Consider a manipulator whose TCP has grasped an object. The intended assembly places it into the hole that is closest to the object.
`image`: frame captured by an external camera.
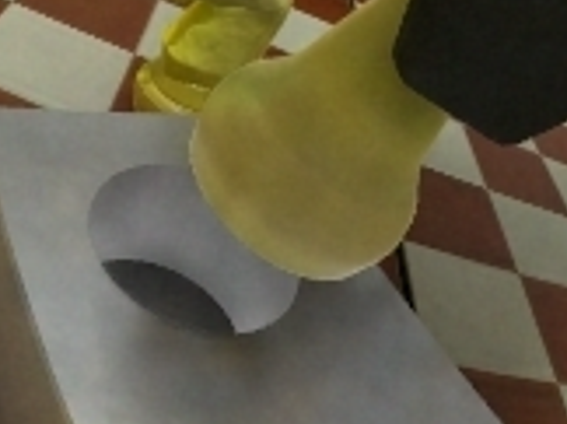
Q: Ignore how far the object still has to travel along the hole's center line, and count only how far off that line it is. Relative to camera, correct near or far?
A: Near

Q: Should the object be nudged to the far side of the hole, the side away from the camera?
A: No

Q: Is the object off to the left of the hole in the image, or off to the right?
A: It's off to the right.

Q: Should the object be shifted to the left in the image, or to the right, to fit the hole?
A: It should be shifted to the left.

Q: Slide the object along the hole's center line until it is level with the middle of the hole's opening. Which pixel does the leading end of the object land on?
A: (243, 257)

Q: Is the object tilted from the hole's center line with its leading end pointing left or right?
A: Left

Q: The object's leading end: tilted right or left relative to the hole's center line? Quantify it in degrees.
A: Left, 11.1 degrees

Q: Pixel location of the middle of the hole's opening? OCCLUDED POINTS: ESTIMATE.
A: (197, 241)

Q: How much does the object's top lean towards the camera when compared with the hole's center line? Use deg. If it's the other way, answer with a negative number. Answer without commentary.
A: -3.6

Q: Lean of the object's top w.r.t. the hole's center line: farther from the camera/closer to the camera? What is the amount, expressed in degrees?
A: Farther, 3.6 degrees

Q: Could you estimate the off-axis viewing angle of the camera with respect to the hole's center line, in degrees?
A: 46.9 degrees

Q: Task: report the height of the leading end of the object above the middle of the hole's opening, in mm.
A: 11.5 mm

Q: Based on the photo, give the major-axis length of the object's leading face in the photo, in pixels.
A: 222 px

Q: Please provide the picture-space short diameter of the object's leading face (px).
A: 115 px

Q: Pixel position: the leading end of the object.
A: (281, 192)

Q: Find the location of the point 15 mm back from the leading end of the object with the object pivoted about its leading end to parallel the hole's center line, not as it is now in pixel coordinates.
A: (342, 88)
